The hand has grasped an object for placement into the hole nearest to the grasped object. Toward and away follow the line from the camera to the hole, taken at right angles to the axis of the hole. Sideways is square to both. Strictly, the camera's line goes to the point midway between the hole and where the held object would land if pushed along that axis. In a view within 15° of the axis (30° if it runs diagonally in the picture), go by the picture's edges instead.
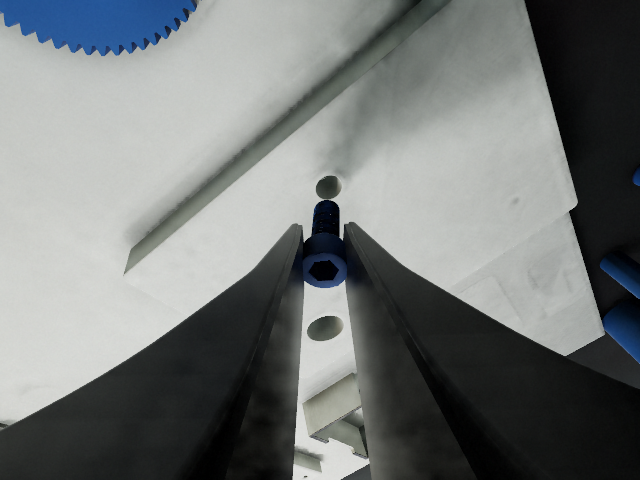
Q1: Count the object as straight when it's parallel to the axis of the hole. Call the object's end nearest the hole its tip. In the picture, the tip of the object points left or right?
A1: right

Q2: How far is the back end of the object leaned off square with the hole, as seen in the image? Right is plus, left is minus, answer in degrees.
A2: -14°

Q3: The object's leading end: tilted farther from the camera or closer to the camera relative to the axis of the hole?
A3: Farther

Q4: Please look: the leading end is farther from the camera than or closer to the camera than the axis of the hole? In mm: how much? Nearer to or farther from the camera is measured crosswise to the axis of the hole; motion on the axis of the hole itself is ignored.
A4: 0.4 mm farther

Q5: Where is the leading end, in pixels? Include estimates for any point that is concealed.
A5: (326, 210)

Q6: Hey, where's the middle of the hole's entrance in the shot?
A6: (328, 187)

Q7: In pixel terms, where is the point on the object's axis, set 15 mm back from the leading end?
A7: (325, 239)

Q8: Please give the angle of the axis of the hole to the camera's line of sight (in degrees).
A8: 33

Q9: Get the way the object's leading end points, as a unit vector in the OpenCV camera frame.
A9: [0.04, -0.61, 0.79]

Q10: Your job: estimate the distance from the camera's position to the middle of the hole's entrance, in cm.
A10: 12.6 cm

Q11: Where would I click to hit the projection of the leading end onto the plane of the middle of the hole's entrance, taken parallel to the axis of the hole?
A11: (319, 193)
